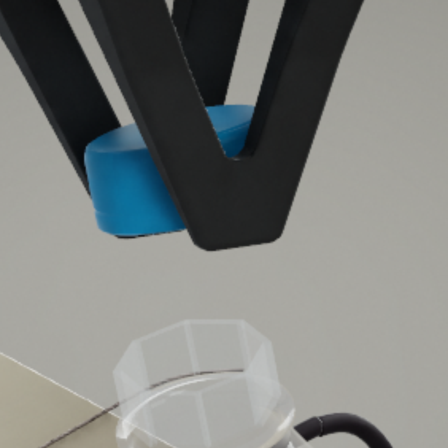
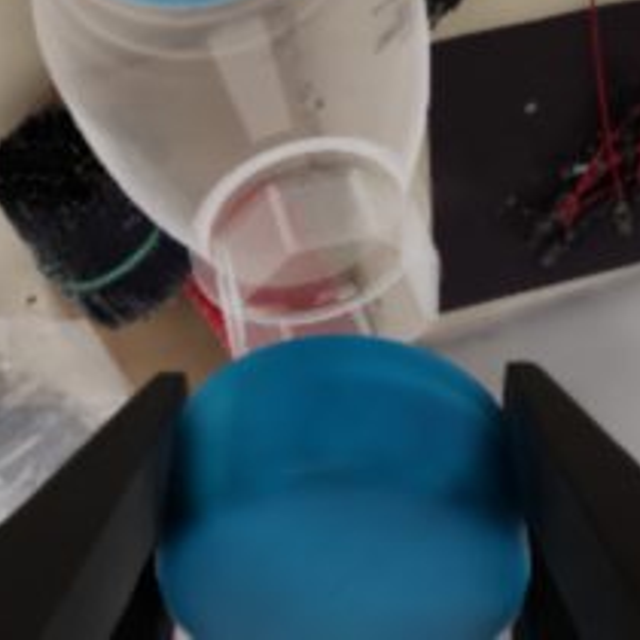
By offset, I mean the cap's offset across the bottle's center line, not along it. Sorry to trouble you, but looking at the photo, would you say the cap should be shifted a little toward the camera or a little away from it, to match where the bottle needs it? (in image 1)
toward
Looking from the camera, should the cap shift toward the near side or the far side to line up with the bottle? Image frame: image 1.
Near side
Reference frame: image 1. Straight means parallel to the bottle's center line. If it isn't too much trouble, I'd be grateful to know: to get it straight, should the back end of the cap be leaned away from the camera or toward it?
Toward
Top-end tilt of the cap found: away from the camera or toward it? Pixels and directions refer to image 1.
The top end is tilted 15° away from the camera.
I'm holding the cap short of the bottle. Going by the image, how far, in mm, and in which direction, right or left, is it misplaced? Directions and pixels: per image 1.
5 mm, right
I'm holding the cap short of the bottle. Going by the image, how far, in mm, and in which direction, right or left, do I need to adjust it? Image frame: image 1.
5 mm, left
